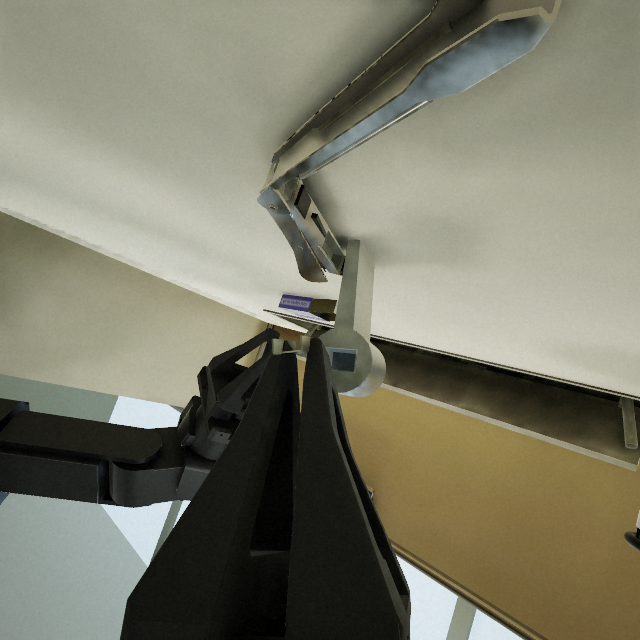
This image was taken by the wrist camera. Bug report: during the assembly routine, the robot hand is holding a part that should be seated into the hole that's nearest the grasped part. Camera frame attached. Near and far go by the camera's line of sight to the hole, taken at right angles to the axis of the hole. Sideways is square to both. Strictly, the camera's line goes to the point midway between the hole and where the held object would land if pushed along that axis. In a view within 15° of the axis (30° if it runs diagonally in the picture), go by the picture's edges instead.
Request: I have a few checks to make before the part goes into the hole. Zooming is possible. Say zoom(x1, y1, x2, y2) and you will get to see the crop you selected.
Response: zoom(230, 300, 390, 460)
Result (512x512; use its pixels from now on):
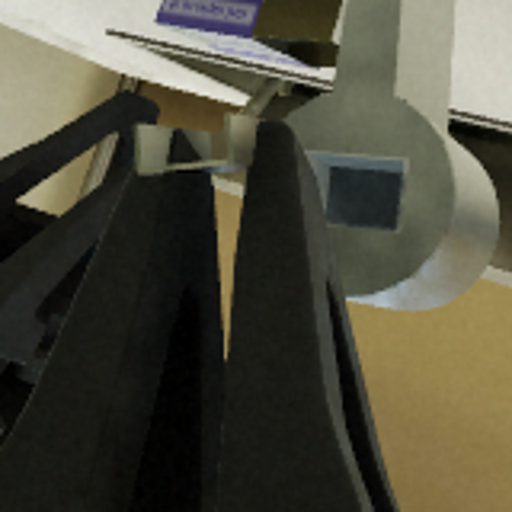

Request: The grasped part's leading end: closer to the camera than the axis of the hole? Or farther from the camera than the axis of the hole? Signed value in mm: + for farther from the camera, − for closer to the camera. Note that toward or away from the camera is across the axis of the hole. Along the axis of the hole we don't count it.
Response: 2

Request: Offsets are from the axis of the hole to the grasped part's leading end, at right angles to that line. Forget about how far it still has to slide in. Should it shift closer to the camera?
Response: Yes

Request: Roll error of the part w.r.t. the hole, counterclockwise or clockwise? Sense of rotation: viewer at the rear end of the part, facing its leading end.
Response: Counterclockwise

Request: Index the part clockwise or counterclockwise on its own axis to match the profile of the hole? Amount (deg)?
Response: Clockwise, 11°

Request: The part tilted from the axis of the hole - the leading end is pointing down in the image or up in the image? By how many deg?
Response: Up, 5°

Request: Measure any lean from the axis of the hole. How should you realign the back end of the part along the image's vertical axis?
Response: Tilt it up

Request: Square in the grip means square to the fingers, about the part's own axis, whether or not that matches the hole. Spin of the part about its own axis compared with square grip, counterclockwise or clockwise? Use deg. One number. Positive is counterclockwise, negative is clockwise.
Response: 1

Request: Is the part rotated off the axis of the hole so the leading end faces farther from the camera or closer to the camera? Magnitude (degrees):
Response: Farther, 10°

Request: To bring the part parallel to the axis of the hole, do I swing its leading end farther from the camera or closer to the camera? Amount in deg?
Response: Closer, 10°

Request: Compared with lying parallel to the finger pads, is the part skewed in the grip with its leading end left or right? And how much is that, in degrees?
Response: 0°
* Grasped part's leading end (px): (247, 148)
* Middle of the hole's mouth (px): (350, 191)
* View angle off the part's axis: 13°
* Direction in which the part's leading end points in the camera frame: [0.20, 0.08, 0.98]
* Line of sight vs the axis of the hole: 17°
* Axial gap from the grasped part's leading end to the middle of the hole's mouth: 36 mm
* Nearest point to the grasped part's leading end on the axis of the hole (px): (262, 148)
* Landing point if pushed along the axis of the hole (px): (337, 191)
